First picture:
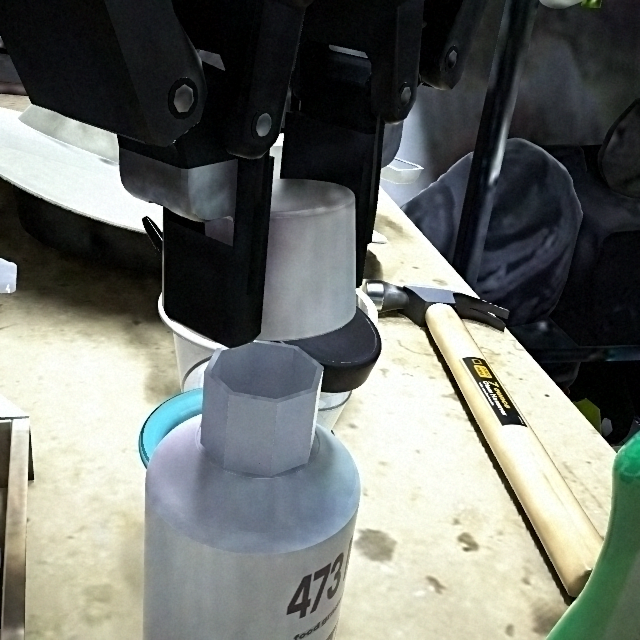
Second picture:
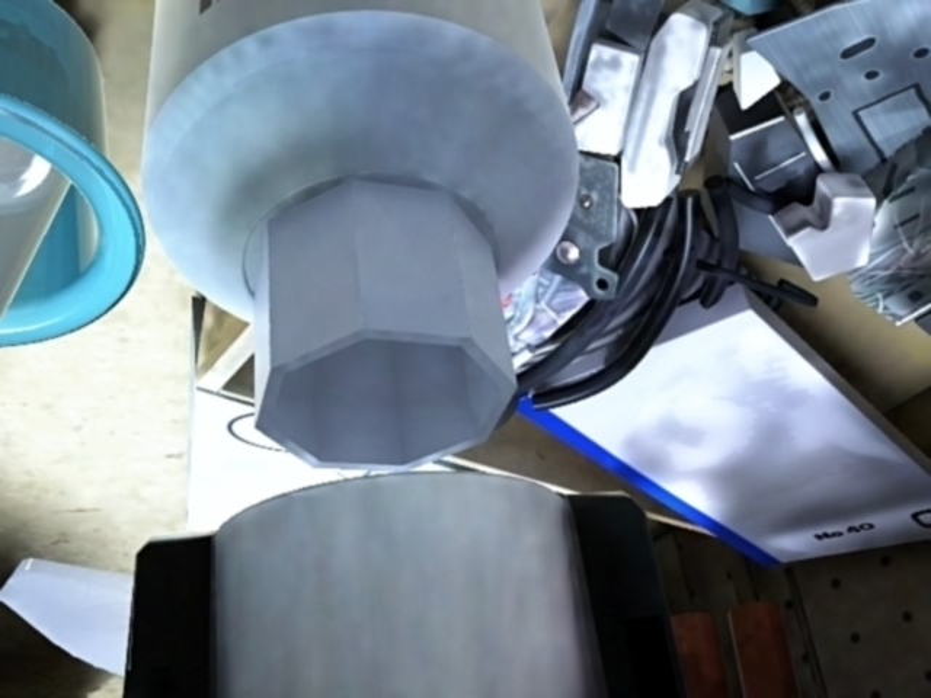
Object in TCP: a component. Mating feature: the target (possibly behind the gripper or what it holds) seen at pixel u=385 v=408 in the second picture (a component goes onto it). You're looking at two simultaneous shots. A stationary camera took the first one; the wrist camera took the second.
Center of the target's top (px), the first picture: (265, 368)
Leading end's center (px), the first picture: (280, 312)
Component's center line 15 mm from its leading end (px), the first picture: (277, 244)
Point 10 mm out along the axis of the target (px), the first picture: (269, 329)
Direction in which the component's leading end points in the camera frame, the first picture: [0.02, 0.93, 0.36]
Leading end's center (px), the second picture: (392, 531)
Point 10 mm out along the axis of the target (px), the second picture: (393, 495)
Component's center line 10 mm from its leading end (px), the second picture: (402, 641)
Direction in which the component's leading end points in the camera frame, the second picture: [-0.11, -0.89, 0.44]
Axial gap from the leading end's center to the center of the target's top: 14.9 mm
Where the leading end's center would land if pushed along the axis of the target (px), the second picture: (380, 396)
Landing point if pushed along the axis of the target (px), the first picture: (273, 371)

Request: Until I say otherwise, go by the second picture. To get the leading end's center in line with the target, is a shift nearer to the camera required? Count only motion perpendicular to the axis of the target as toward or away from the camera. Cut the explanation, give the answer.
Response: No

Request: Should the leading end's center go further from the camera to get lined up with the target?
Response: Yes

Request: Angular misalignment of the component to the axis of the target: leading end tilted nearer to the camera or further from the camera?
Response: Nearer

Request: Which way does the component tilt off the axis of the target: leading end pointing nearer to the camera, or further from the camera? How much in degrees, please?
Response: 10° nearer

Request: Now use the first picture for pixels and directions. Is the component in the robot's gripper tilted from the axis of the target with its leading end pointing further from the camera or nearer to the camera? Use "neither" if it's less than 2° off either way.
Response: Nearer

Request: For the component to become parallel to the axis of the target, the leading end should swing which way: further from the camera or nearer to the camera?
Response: Further
